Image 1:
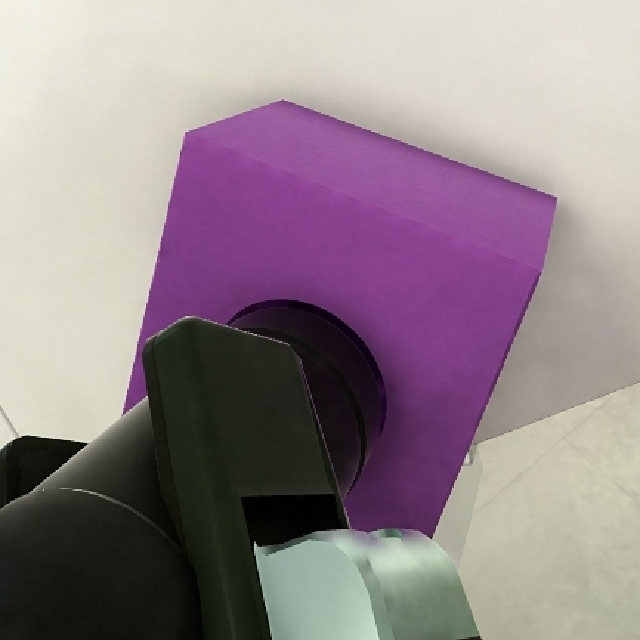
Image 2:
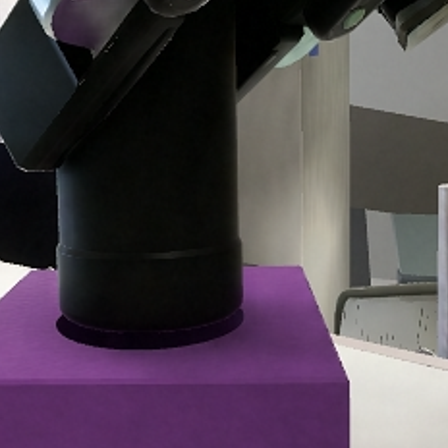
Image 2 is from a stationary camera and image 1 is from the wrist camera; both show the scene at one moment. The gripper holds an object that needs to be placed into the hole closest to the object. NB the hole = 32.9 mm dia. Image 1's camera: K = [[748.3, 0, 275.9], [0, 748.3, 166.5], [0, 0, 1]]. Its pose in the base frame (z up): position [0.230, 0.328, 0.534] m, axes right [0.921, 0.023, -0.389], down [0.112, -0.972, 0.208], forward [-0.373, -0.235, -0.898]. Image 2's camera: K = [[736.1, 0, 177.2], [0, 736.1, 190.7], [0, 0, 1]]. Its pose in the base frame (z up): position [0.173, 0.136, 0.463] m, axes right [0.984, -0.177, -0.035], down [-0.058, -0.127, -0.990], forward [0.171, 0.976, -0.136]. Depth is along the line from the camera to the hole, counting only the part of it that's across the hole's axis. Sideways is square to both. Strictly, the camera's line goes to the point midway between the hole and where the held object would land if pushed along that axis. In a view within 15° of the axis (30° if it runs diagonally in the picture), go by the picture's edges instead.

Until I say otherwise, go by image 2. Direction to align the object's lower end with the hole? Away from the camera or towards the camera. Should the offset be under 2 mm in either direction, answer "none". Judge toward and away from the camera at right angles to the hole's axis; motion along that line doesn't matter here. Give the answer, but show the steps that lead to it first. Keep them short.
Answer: Image 2: leading end at (151, 311), hole at (150, 317)
Image 1: leading end at (293, 393), hole at (294, 389)
Let g be the gap along the axis, d the offset away from image 2's camera, and s the offset to the right in image 2
s ≈ 0.2 mm
In image 2 it looks 0.9 mm out along the axis: 0.95 g + 0.3 d = 0.9
In image 1 it looks 0.7 mm out along the axis: 0.59 g - 0.74 d - 0.33 s = 0.7
Solving: g = 1.0 mm, d = -0.2 mm
Final answer: none
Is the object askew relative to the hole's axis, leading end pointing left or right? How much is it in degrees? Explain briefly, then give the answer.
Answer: Leading end at (151, 311)
30 mm back along its center line: (146, 138)
If it were straight, that would be at (144, 139)
The difference has a component of 1.9 px right
At about 5.89 px/mm, that's 1.9 / 5.89 = 0.3 mm
Its back end leans asin(0.3 / 30) = 1° that way, so its leading end points left
Final answer: 1° left
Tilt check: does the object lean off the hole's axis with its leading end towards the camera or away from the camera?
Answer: Towards
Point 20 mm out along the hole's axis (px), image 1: (245, 452)
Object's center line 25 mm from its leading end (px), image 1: (231, 469)
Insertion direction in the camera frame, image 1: [0.39, -0.21, 0.90]
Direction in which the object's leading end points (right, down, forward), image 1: [0.37, -0.15, 0.92]
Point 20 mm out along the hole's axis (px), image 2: (146, 203)
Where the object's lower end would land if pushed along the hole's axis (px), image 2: (152, 317)
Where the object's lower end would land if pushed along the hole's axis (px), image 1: (295, 390)
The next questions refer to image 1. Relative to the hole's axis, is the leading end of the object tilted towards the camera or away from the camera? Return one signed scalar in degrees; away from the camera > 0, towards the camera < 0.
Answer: +3
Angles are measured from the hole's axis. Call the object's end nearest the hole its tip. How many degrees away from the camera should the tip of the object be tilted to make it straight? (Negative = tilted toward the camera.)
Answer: -3°
